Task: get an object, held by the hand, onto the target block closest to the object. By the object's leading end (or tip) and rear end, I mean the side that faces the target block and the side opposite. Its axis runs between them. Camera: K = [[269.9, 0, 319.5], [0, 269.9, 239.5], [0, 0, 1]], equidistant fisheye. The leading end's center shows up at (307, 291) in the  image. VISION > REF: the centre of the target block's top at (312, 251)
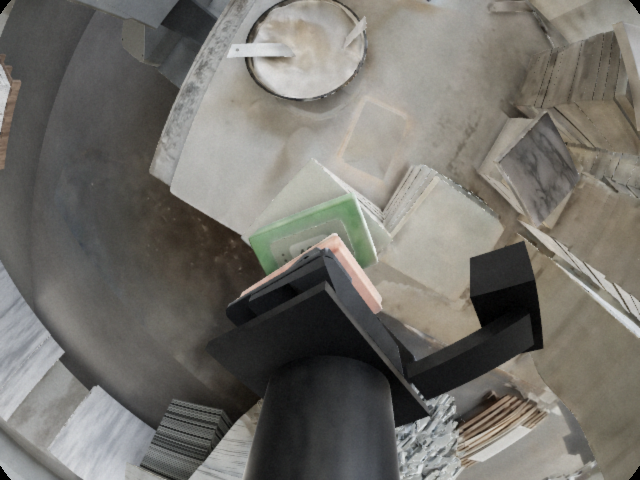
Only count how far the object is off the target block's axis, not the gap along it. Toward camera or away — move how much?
32.0 mm toward the camera.

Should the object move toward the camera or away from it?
toward

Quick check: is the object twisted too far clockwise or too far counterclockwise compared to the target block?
counterclockwise

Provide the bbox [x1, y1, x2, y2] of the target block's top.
[246, 197, 379, 296]

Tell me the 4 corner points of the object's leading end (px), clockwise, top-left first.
(241, 292), (335, 231), (375, 289), (286, 338)

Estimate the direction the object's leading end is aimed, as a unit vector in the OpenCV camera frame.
[0.00, -0.35, 0.94]

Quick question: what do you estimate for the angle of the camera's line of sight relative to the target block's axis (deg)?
23

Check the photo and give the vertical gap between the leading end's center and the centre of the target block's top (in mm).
8.3

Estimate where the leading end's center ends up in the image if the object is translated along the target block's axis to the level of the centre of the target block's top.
(309, 286)

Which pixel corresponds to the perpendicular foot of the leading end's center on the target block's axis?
(310, 255)
